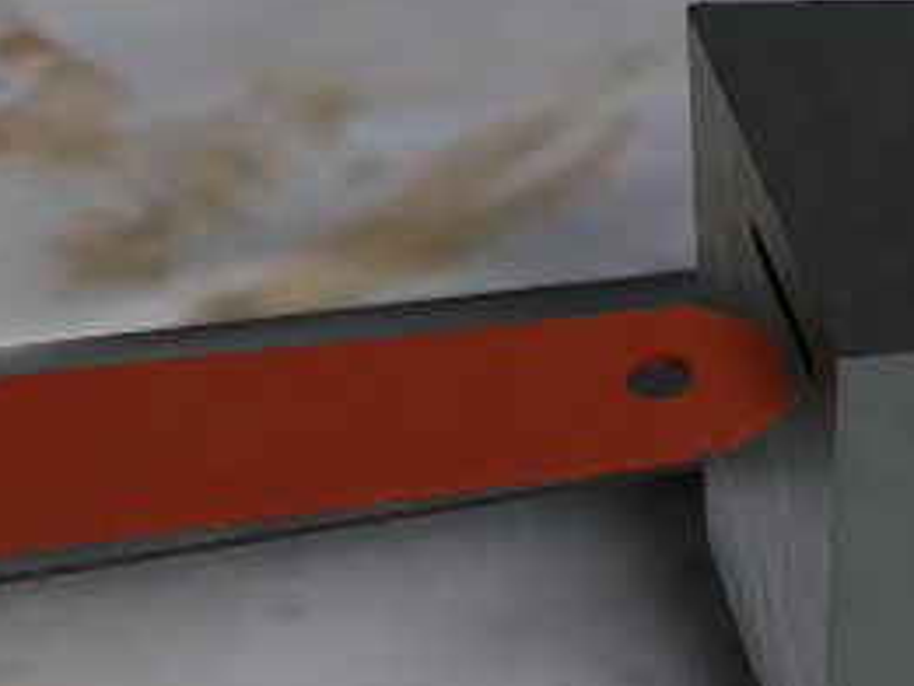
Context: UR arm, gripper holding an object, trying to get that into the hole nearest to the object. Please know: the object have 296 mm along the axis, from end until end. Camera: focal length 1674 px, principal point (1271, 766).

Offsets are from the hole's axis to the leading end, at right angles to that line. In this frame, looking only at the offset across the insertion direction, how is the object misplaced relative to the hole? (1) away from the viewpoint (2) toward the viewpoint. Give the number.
2

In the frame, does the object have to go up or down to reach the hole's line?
It has to go up in the frame.

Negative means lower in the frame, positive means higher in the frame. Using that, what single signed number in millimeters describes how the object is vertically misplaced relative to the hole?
-4.0 mm

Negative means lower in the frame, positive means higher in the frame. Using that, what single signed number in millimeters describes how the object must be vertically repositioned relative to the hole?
+4.0 mm

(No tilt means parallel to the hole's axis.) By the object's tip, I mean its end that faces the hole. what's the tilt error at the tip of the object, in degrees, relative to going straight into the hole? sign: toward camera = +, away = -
+4.9°
